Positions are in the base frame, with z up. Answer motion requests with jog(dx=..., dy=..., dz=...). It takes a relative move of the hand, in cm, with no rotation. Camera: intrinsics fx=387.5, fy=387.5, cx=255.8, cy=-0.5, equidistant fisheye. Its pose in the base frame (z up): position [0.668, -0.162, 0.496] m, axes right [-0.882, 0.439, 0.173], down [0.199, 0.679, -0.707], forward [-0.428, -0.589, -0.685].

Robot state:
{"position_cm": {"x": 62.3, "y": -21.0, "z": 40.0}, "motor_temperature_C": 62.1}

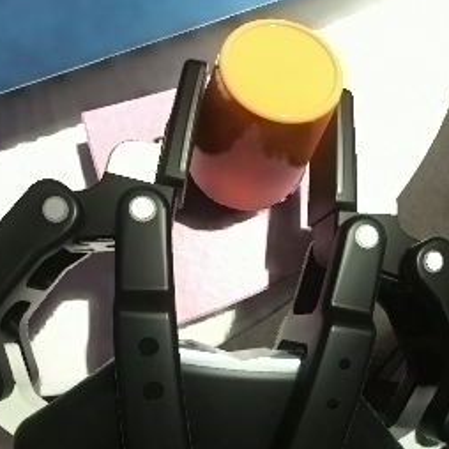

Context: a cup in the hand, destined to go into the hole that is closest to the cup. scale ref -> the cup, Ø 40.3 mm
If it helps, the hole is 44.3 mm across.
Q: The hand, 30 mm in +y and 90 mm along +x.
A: jog(dx=9.0, dy=3.0, dz=0.0)

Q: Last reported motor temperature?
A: 62.1 C

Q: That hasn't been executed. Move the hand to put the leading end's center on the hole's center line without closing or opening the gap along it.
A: jog(dx=-0.1, dy=-0.2, dz=0.0)
